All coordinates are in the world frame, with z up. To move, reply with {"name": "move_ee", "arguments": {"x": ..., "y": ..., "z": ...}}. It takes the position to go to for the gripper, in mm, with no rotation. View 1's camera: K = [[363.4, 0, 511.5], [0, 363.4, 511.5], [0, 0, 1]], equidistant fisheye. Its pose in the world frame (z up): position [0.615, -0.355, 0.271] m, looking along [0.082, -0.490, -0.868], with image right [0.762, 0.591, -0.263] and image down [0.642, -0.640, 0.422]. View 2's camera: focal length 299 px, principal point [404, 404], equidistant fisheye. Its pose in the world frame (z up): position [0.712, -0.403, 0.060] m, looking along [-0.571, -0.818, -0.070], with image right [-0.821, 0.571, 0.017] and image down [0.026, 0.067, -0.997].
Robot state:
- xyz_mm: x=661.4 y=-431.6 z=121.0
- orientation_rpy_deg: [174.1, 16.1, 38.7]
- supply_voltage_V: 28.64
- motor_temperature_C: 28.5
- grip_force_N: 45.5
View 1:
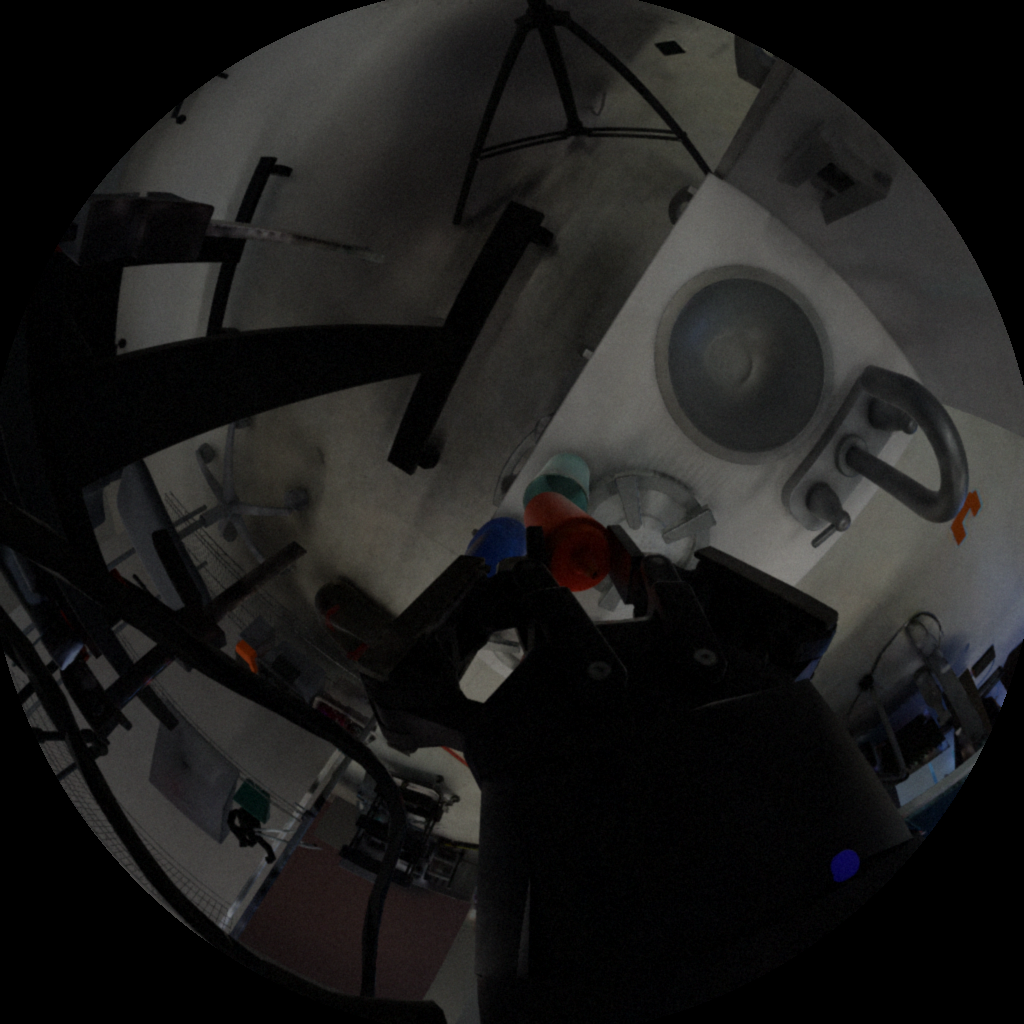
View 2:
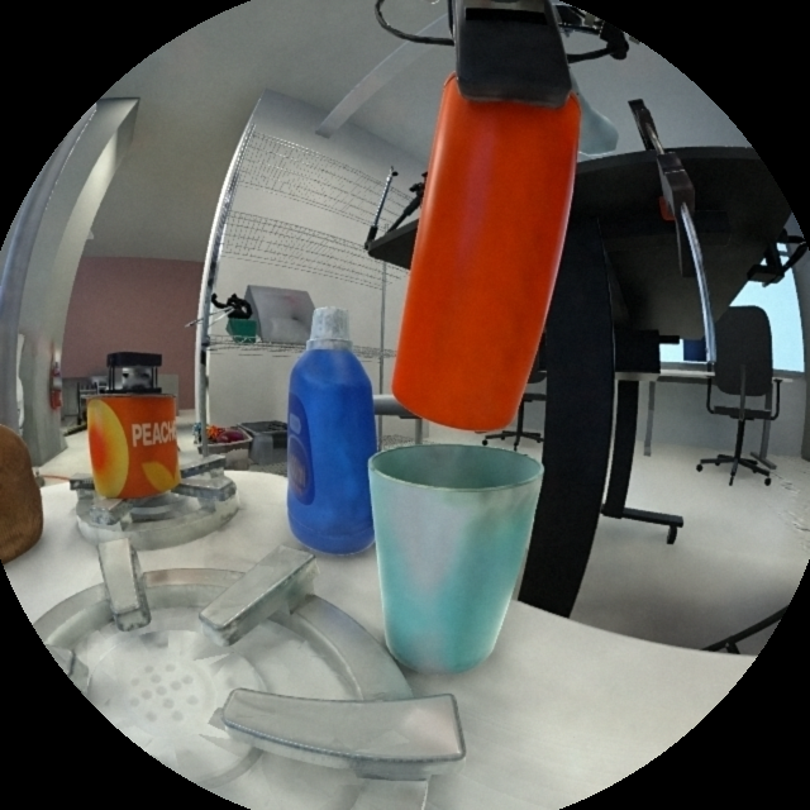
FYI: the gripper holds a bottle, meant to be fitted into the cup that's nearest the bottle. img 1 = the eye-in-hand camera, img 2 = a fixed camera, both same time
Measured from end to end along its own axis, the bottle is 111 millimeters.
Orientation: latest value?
[174.1, 16.1, 38.7]
